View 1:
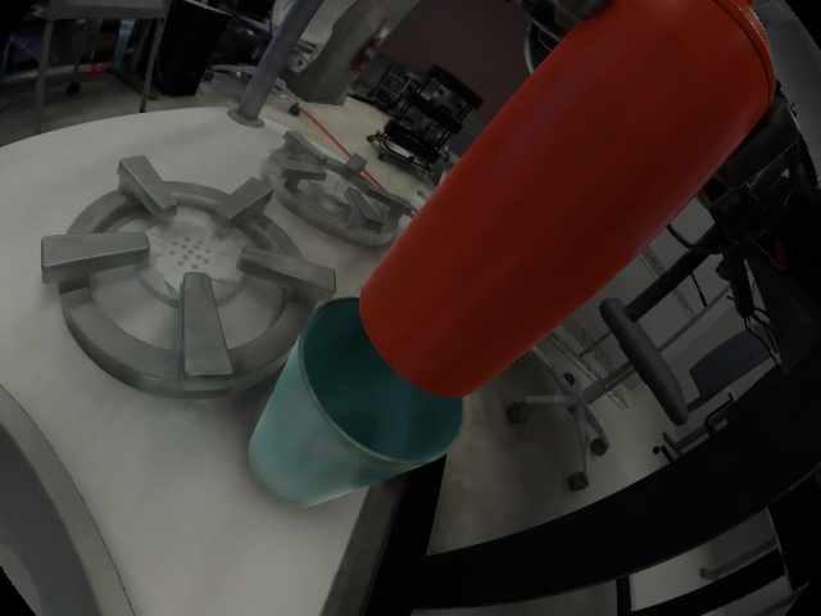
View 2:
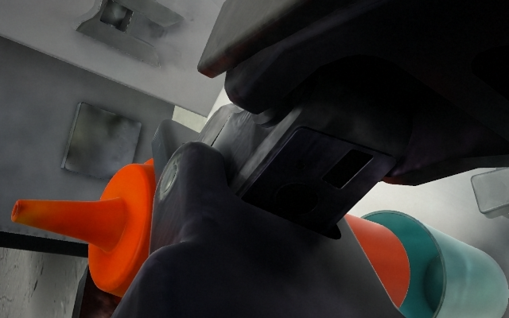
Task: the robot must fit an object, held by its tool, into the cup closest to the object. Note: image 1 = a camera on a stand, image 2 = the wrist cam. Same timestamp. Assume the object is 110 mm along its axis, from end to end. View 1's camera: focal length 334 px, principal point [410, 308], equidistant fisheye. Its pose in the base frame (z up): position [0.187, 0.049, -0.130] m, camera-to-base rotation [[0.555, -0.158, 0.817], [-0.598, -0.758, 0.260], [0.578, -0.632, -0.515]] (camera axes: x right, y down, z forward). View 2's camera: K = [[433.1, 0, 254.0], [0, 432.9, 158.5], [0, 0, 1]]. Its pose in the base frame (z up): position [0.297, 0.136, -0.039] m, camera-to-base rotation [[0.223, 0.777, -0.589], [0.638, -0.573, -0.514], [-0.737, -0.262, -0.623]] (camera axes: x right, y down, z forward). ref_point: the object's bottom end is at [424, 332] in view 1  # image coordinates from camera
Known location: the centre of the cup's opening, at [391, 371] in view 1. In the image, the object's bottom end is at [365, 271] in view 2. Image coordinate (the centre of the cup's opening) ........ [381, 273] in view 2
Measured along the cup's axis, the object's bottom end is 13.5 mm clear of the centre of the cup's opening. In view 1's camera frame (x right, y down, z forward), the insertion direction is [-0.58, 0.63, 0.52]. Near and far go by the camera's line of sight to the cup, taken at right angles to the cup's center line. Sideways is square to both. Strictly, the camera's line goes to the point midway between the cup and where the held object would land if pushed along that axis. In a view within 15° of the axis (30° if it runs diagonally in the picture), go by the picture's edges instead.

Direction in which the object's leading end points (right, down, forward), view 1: [-0.57, 0.63, 0.52]
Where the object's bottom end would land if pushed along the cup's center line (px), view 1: [391, 364]
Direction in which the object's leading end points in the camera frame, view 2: [0.74, 0.27, 0.62]
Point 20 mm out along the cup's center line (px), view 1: [444, 320]

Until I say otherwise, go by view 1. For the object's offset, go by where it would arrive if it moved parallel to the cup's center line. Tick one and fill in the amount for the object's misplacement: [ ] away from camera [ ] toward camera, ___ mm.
Away from camera, 2 mm
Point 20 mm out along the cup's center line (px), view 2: [349, 268]
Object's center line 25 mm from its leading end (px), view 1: [503, 252]

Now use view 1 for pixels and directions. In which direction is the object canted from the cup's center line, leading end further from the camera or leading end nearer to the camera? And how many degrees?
1 degree further

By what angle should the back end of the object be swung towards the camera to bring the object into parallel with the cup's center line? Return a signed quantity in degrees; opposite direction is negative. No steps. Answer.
-1
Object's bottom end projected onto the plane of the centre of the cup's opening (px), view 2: [386, 275]
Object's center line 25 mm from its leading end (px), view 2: [317, 262]

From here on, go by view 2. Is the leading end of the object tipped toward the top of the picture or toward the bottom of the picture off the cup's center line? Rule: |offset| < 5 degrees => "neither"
neither
